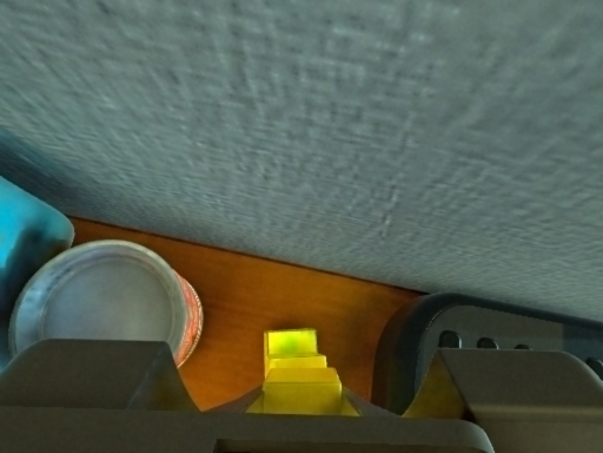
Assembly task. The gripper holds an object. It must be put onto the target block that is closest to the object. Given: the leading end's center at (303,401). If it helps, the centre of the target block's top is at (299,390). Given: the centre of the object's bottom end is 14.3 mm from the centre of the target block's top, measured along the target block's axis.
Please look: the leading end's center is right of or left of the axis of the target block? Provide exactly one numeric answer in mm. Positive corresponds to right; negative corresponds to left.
-1
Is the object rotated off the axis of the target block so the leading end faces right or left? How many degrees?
right, 10 deg
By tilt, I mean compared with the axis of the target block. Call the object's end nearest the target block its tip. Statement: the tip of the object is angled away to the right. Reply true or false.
true
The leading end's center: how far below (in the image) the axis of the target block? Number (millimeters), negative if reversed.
2
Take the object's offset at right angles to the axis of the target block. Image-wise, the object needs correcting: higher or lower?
Higher
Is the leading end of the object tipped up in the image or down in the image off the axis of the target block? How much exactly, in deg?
up, 5 deg
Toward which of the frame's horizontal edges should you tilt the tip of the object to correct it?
Toward the bottom edge
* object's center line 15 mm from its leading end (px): (302,412)
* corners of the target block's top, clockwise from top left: (268,358), (326,354), (330,423), (270,429)
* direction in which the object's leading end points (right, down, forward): [0.01, 0.19, 0.98]
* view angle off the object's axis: 15 deg
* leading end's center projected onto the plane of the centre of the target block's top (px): (298,395)
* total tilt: 11 deg
